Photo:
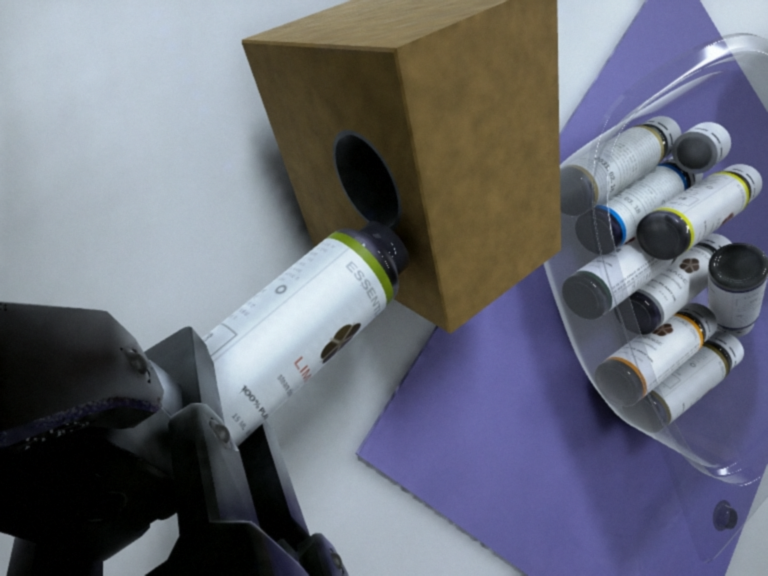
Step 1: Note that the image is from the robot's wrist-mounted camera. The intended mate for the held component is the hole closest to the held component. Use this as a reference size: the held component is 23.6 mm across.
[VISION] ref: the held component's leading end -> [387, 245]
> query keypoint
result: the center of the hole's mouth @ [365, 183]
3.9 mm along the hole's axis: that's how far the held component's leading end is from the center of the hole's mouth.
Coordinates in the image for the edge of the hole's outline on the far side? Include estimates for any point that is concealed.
[348, 196]
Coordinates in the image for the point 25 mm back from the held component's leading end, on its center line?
[320, 304]
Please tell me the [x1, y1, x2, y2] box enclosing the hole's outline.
[335, 134, 398, 227]
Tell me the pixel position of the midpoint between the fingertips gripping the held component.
[194, 404]
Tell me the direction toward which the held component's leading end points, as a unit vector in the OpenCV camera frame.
[0.68, -0.62, 0.40]
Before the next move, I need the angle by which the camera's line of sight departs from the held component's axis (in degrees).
63.1
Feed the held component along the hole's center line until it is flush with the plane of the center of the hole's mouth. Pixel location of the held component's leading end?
[398, 238]
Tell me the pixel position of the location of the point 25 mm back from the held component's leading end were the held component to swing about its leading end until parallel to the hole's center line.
[311, 292]
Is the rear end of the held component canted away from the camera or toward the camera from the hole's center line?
toward
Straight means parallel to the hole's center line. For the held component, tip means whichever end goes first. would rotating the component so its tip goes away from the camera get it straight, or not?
no
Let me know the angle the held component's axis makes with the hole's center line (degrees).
8.3
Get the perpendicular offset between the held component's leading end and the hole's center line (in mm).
17.4
